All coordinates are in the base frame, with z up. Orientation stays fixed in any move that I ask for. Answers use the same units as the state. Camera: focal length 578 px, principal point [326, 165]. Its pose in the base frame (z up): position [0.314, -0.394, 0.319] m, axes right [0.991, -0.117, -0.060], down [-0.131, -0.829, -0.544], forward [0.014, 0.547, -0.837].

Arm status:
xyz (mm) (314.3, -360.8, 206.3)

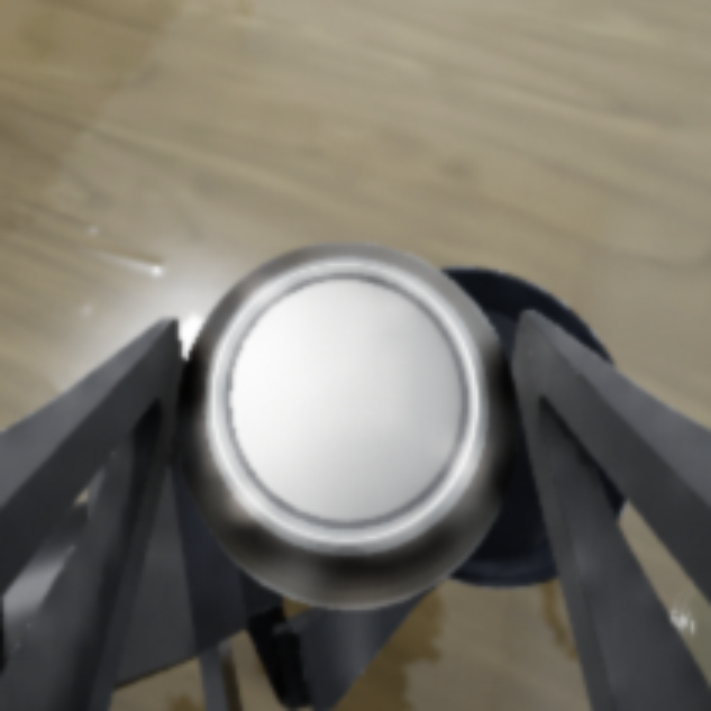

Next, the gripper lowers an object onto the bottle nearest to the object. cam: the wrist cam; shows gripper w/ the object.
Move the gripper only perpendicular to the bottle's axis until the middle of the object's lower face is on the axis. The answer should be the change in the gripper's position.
(25.9, -3.0, 0.0)

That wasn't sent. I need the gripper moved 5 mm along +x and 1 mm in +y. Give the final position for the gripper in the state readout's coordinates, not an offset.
(319.3, -359.8, 206.3)
